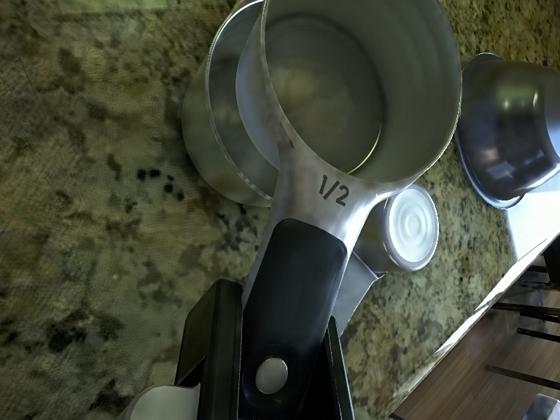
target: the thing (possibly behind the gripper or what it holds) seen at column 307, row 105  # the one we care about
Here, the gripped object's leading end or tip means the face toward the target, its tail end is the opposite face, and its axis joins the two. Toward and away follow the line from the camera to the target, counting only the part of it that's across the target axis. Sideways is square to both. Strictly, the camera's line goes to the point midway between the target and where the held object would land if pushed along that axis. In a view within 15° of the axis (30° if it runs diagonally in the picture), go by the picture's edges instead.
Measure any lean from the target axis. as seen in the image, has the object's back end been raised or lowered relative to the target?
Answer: it's been raised.
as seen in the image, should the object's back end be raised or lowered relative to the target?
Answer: it should be lowered.
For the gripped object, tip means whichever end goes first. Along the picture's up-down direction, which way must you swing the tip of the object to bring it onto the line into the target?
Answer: Upward
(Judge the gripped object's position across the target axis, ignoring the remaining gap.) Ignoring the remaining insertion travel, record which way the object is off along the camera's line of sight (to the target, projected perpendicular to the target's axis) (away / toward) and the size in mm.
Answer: Toward, 1 mm
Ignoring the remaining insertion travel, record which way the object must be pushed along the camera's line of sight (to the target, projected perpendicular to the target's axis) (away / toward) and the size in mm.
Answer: Away, 1 mm
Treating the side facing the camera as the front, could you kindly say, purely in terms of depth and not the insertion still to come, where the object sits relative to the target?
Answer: In front of it
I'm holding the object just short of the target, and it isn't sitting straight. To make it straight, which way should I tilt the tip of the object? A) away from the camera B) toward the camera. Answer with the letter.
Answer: B
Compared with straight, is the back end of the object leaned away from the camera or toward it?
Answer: Toward the camera
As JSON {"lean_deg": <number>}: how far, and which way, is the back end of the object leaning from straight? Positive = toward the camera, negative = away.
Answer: {"lean_deg": 8}
